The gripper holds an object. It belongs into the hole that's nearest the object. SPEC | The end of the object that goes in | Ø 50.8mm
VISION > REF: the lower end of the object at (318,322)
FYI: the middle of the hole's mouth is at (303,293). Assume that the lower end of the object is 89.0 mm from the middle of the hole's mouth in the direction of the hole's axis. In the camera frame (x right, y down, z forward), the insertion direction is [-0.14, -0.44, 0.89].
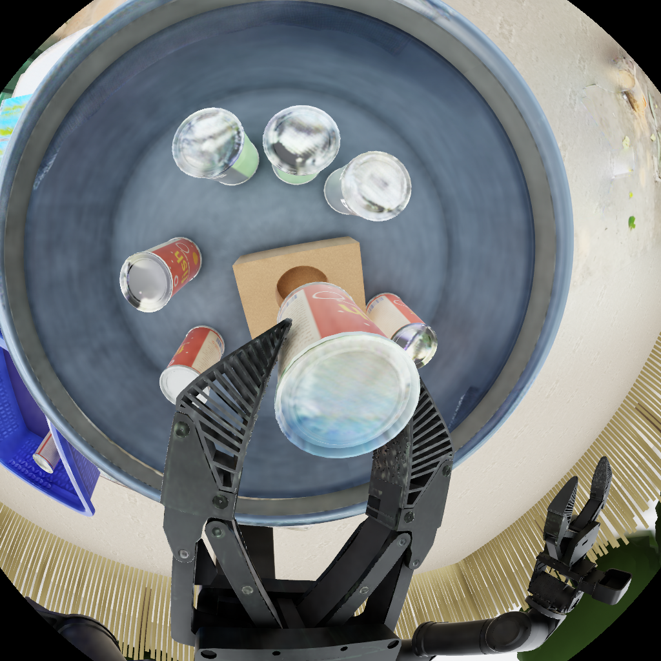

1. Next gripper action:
Tilt the object's back end 2° left and 5° away from the camera, pivoting on its leading end. Shift the object 6.2 mm left and 9.4 mm away from the camera. Then push it straight in.
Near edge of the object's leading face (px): (309,282)
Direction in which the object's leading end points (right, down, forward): [-0.17, -0.34, 0.92]
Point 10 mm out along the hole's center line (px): (304,296)
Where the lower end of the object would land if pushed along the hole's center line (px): (308,282)
